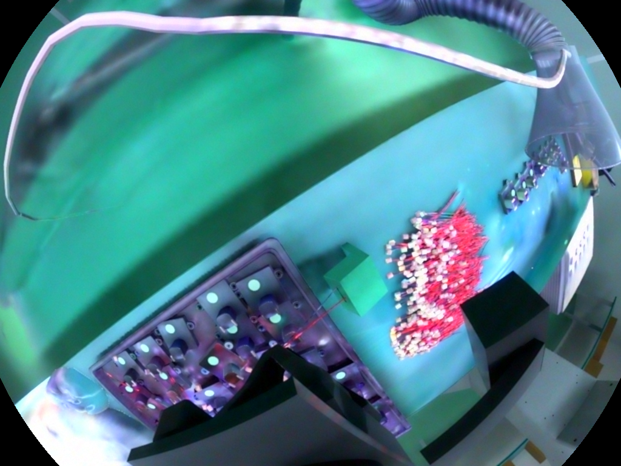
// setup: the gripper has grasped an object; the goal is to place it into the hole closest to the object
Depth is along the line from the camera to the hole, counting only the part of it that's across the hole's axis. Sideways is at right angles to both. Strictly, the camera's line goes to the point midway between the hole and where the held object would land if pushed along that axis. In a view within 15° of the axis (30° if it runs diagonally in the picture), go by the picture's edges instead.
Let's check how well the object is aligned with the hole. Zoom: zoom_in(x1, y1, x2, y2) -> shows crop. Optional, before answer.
zoom_in(260, 250, 360, 350)
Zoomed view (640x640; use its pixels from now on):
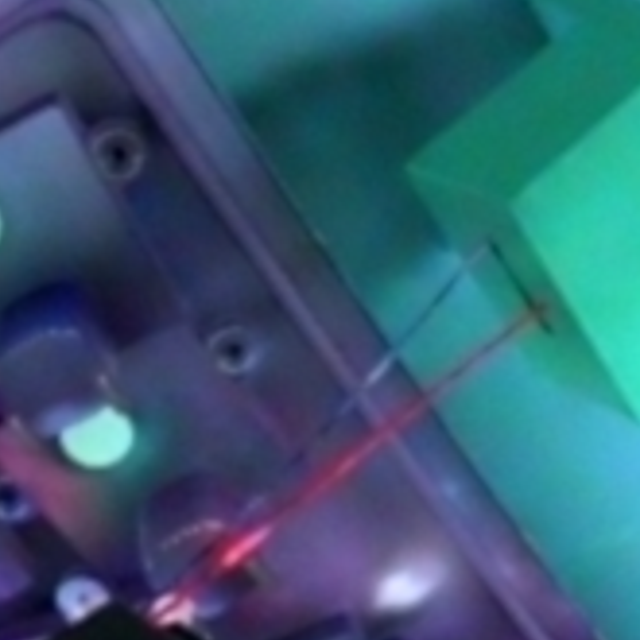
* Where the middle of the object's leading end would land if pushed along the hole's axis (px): [526, 264]
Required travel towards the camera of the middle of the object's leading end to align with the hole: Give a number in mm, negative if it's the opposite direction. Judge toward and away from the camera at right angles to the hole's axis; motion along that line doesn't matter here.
-8.3
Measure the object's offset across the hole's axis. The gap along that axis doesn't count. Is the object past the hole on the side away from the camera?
No
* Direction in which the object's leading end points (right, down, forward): [0.73, -0.59, 0.35]
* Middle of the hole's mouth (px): [521, 289]
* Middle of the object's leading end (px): [521, 268]
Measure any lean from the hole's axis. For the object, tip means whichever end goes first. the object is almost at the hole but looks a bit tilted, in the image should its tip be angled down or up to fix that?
its tip should be angled down.
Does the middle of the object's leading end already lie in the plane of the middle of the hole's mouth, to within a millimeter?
Yes
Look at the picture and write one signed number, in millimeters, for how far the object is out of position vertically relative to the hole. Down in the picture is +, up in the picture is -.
-1.8 mm
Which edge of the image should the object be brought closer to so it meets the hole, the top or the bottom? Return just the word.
bottom
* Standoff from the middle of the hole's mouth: 0.7 mm
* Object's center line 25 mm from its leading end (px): [359, 422]
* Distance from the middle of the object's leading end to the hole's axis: 8.5 mm
